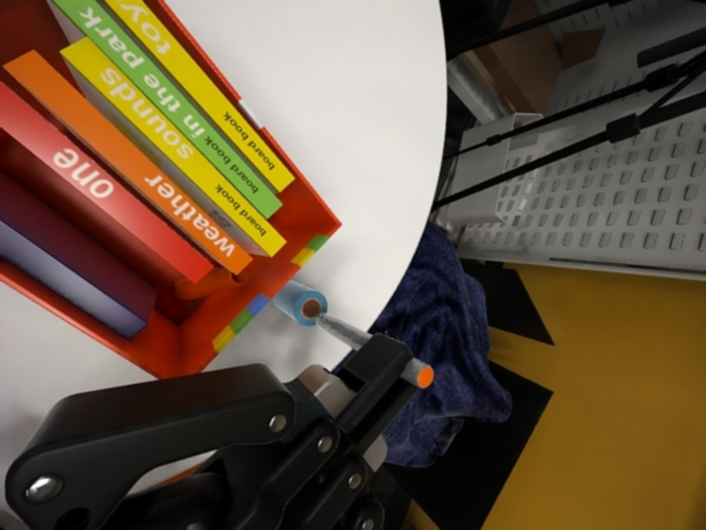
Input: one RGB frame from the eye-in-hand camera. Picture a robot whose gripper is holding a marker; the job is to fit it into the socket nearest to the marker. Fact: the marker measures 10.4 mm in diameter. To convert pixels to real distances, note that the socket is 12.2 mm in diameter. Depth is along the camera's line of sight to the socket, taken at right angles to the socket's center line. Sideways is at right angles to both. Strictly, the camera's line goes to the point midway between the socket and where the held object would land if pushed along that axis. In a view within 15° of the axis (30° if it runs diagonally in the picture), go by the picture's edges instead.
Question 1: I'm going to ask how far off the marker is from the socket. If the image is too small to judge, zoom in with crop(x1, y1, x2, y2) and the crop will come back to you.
crop(270, 270, 370, 370)
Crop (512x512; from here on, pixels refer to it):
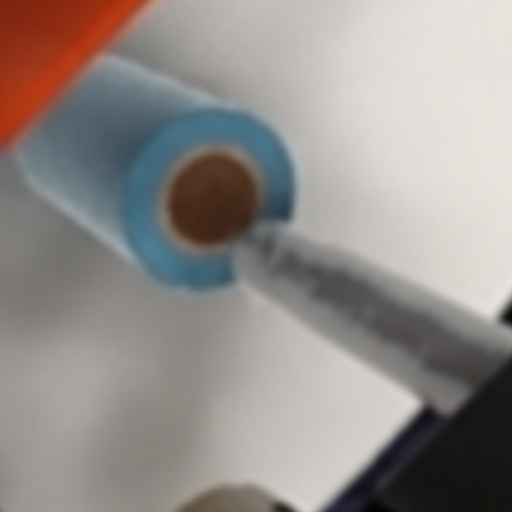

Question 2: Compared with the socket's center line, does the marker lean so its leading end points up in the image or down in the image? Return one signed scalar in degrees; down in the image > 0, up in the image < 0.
1

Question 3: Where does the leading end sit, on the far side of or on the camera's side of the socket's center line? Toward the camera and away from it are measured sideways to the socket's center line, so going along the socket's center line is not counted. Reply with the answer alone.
far side

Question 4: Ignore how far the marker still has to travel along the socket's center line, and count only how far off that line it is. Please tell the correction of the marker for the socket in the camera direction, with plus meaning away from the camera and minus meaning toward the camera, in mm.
-2.5 mm

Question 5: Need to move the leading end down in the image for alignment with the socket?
no

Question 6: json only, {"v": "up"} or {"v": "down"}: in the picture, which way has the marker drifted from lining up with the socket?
{"v": "down"}
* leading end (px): (233, 237)
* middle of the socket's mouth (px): (212, 200)
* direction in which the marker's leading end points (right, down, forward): [-0.51, -0.08, 0.86]
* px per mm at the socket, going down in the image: 7.9
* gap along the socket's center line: 5.6 mm
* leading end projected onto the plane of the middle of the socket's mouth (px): (216, 227)
